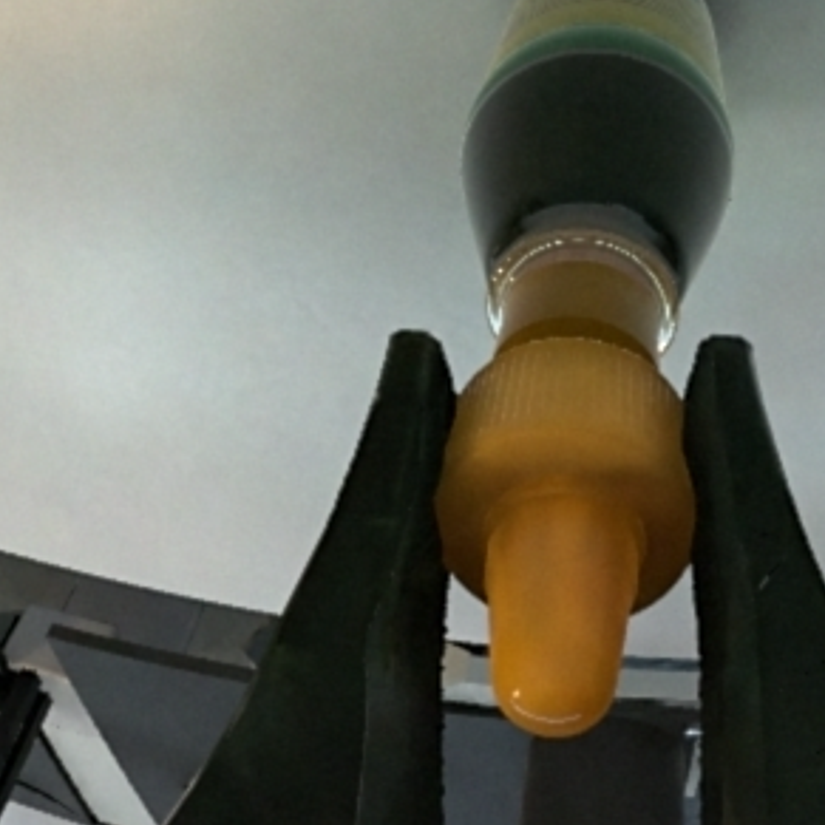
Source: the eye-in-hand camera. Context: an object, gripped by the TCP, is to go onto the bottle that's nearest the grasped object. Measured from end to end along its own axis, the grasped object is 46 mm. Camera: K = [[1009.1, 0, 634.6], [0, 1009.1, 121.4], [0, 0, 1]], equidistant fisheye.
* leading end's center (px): (570,442)
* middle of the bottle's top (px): (574,386)
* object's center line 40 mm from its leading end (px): (554,669)
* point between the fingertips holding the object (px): (569,366)
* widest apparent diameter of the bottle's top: 175 px
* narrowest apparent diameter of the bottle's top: 133 px
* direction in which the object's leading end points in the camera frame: [-0.02, -0.26, 0.97]
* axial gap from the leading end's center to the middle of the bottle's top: 18.7 mm
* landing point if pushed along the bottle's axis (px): (579,353)
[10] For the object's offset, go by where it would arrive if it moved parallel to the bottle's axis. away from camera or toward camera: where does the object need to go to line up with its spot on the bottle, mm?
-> away from camera, 6.1 mm
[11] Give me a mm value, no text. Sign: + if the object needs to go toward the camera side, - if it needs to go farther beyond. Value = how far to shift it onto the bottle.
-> -6.1
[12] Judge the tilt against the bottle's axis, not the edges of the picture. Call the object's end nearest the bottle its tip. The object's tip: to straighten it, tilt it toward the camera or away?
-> Toward, by 10°.
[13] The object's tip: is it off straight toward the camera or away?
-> Away, by 10°.
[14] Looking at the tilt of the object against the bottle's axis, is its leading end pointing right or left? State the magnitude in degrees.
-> left, 1°
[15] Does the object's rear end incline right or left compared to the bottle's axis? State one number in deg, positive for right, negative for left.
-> 1
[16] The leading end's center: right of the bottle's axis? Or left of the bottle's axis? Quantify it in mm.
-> right, 0.3 mm
